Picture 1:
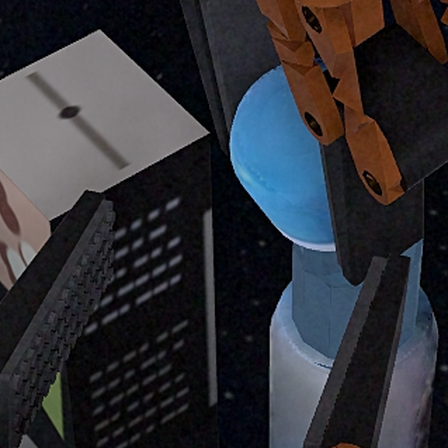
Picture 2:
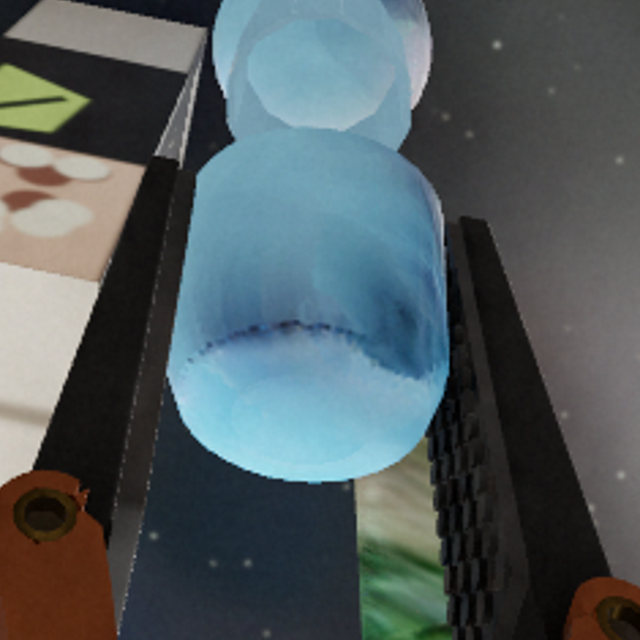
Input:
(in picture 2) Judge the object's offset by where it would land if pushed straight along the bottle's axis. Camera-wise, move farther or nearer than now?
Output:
Nearer

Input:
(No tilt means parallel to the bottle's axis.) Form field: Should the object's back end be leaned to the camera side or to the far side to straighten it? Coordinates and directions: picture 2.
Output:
The back end should be leaned 26° to the camera side.
